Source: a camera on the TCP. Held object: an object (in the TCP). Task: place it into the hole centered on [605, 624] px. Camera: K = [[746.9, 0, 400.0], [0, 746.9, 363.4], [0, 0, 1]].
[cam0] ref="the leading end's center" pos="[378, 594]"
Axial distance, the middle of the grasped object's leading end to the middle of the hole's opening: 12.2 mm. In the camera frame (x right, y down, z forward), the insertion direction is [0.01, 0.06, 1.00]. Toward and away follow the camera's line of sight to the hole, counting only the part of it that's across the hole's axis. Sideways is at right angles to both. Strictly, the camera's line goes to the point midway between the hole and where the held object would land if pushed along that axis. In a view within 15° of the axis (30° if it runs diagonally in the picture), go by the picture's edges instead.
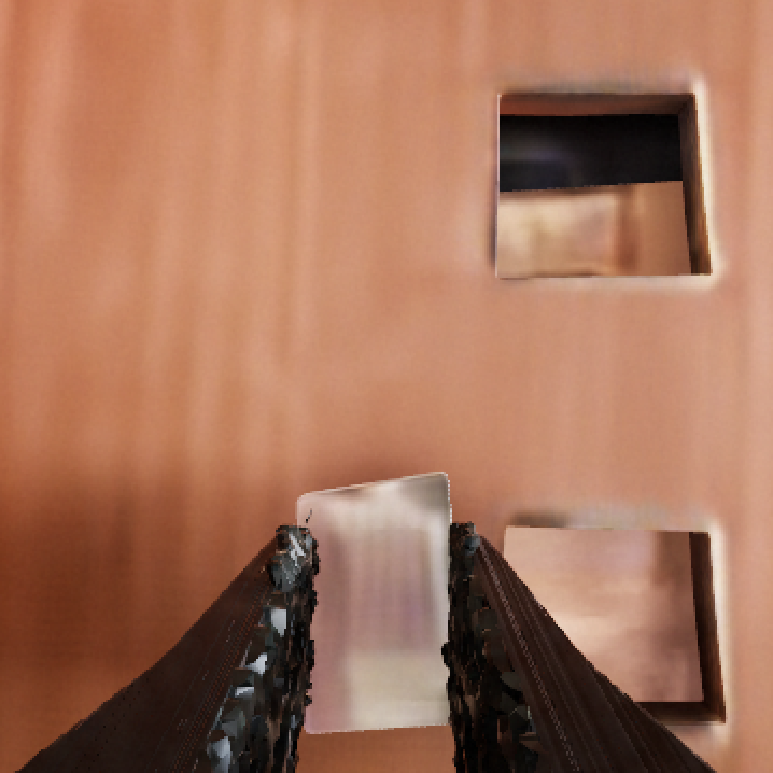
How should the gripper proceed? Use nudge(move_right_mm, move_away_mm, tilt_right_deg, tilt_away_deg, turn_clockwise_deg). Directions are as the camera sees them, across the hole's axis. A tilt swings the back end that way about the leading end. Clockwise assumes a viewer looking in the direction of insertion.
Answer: nudge(29.5, 21.3, -2, 1, 0)
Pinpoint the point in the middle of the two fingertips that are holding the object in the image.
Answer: [380, 564]
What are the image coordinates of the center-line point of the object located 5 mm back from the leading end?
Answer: [377, 602]
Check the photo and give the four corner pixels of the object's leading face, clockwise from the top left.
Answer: [292, 484], [444, 470], [466, 706], [310, 721]
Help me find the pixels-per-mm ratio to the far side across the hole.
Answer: 6.4
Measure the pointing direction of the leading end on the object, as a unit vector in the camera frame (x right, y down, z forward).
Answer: [-0.01, 0.09, 1.00]
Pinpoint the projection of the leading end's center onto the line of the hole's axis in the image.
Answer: [627, 648]
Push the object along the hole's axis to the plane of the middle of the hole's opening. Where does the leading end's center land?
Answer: [381, 575]
